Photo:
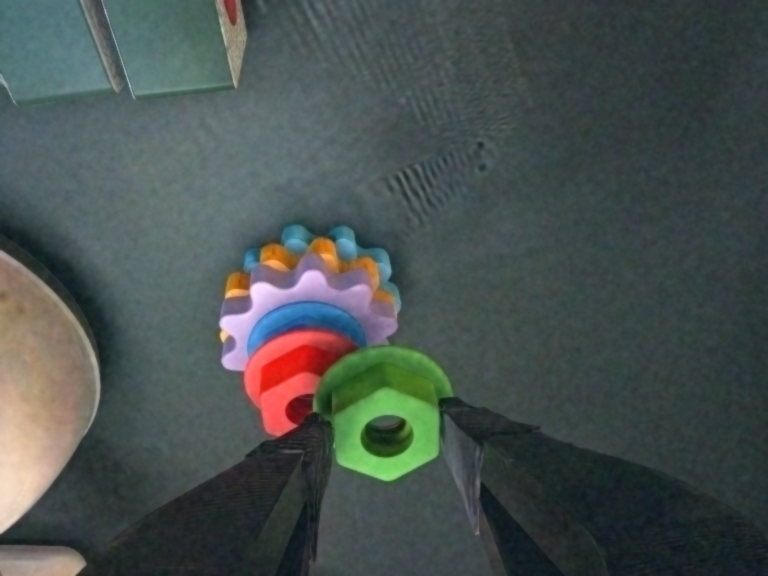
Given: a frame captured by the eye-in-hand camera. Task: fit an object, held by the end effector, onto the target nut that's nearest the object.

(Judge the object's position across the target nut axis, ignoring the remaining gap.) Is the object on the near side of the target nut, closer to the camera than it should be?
Yes
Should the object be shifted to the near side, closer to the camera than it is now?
No
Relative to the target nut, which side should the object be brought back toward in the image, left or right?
Left
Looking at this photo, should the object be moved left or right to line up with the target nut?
It should be moved left.
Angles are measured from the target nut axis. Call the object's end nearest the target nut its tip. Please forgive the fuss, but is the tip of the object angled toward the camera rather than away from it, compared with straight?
No
